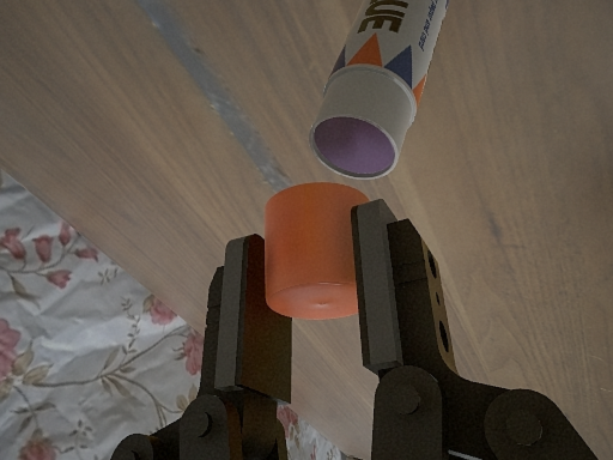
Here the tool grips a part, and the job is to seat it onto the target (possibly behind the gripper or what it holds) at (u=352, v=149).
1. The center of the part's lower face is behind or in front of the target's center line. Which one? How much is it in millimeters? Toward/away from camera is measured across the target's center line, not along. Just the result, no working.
3.7 mm behind

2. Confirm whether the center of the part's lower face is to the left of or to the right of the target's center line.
left

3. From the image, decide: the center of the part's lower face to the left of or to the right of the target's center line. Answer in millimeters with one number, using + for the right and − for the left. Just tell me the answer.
-2.9

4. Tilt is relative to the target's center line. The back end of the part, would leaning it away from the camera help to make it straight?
No

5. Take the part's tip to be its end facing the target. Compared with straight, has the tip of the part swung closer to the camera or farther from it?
closer

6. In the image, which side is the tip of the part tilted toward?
Left

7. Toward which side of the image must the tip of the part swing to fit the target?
Right
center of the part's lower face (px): (317, 210)
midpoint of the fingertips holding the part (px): (318, 260)
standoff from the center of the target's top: 19.8 mm
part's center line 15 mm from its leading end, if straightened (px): (298, 259)
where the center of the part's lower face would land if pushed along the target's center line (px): (339, 154)
